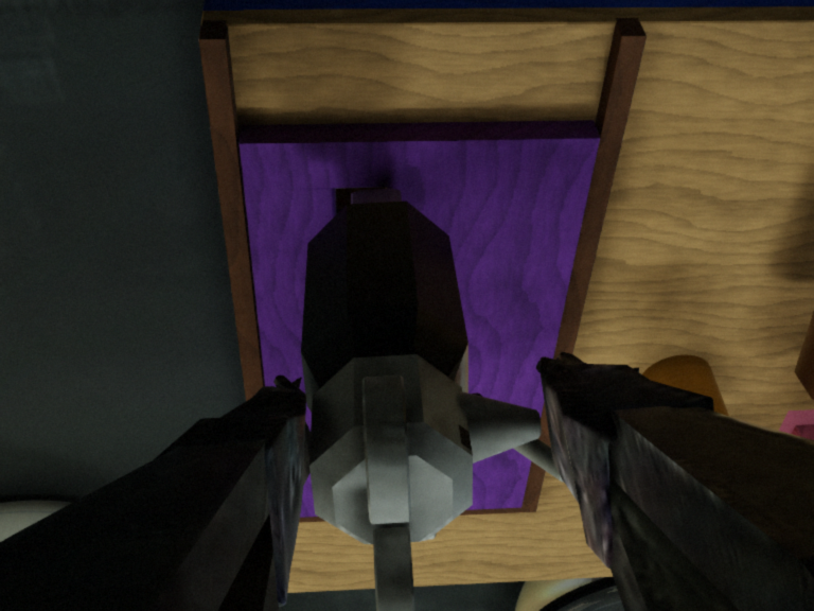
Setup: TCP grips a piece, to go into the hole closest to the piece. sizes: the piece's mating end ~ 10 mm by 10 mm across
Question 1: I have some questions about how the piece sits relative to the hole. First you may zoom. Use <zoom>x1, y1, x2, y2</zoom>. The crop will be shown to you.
<zoom>250, 90, 540, 380</zoom>
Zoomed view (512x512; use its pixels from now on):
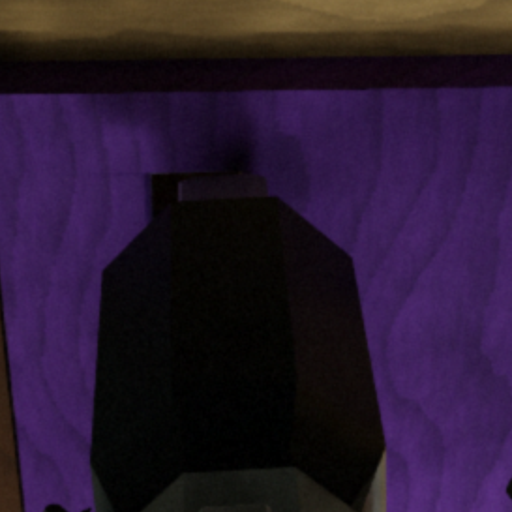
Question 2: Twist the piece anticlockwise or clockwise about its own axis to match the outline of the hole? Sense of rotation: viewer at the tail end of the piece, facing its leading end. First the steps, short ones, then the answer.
Across its leading end, its midline runs from (189, 203) to (258, 199)
Matched to the hole, that would run from (189, 201) to (258, 201)
So it's rolled about 3° anticlockwise
So: Clockwise
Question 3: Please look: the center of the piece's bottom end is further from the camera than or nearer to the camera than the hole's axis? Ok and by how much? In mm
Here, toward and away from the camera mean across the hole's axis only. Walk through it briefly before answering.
Leading end at (223, 201), hole at (197, 213)
Gap along the axis ≈ 3.3 mm
Pushed straight in, it lands at (222, 183)
Its miss has a component of 28.3 px nearer to the camera
Scale that way ≈ 6.48 px/mm
Offset = 28.3 / 6.48 = 4.4 mm
So: Nearer, 4.4 mm
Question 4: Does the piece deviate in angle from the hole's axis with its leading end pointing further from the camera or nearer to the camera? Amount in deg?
Further, 12°
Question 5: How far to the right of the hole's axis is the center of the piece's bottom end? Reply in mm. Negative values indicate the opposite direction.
3.2
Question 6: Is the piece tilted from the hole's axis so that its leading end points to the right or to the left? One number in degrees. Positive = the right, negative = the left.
1
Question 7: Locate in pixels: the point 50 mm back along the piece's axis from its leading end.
(237, 450)
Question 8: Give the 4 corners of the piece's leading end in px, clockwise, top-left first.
(187, 172), (257, 168), (259, 230), (191, 233)
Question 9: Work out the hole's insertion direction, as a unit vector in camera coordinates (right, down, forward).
[-0.07, -0.71, 0.70]
